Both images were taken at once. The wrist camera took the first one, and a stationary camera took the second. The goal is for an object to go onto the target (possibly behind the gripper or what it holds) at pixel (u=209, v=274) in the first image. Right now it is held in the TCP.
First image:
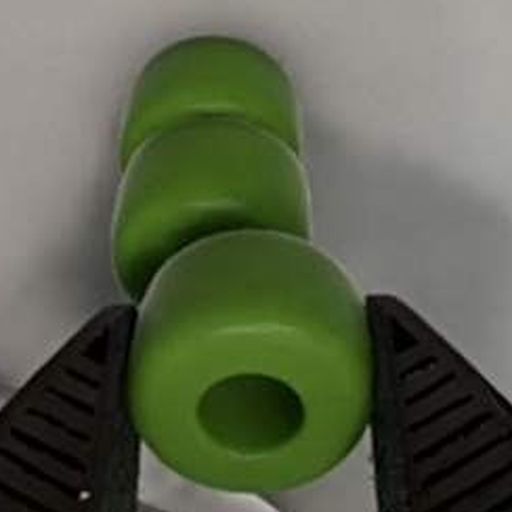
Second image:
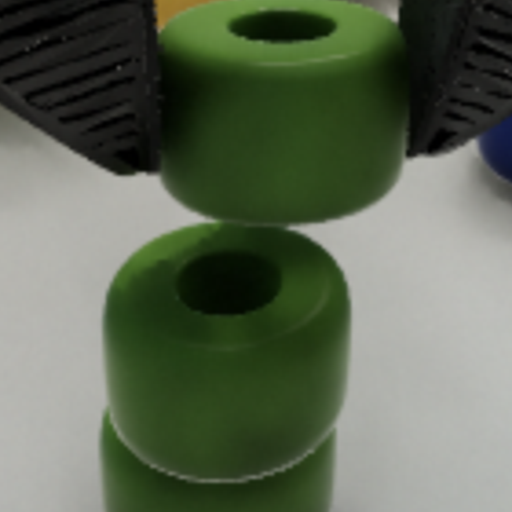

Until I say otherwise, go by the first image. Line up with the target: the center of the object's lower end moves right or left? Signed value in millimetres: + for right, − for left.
-6.0
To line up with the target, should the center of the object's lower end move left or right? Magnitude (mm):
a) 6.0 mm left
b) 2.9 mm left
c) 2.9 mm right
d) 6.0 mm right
a
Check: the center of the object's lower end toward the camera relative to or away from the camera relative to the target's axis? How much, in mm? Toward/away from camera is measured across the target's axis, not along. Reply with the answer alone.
toward, 3.8 mm
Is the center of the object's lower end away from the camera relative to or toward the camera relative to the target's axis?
toward
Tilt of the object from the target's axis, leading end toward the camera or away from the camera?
away
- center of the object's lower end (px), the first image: (253, 315)
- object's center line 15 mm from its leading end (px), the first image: (251, 392)
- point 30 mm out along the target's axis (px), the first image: (194, 458)
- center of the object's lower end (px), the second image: (282, 184)
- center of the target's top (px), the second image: (228, 281)
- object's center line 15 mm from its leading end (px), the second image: (282, 60)
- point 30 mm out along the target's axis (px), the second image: (226, 55)
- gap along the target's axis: 10.6 mm
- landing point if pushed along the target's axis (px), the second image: (281, 258)
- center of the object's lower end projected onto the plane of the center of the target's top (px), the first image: (254, 256)
